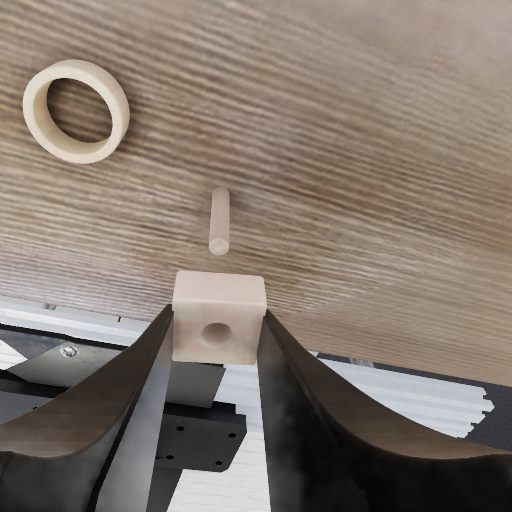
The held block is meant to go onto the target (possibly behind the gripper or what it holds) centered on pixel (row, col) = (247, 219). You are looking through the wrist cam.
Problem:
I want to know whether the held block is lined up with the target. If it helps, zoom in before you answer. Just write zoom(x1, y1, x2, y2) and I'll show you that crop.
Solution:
zoom(140, 220, 280, 360)
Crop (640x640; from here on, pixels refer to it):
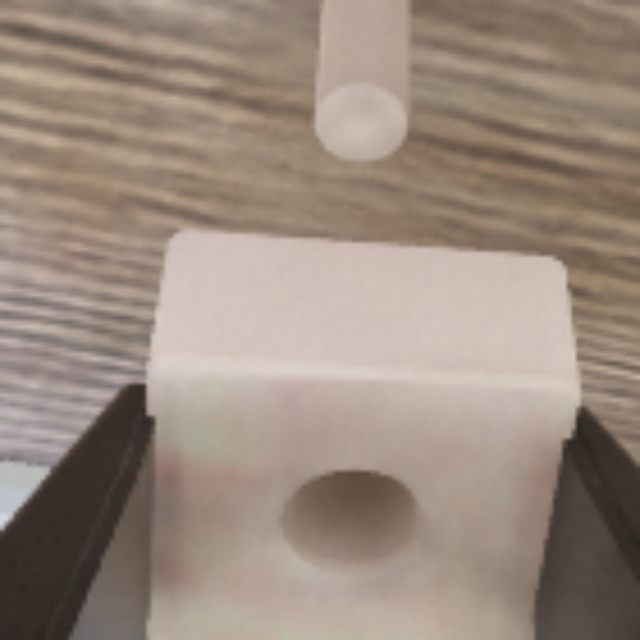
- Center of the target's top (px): (361, 125)
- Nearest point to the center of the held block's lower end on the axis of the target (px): (352, 349)
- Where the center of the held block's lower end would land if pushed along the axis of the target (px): (363, 159)
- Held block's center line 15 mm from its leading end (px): (351, 521)
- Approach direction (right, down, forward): [-0.05, -0.57, 0.82]
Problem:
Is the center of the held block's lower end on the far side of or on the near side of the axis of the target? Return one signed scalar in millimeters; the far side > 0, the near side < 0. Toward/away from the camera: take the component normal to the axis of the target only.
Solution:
4
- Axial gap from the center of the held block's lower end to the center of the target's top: 32 mm
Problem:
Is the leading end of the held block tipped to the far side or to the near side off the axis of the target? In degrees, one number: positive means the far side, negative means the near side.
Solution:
1
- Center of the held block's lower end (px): (355, 386)
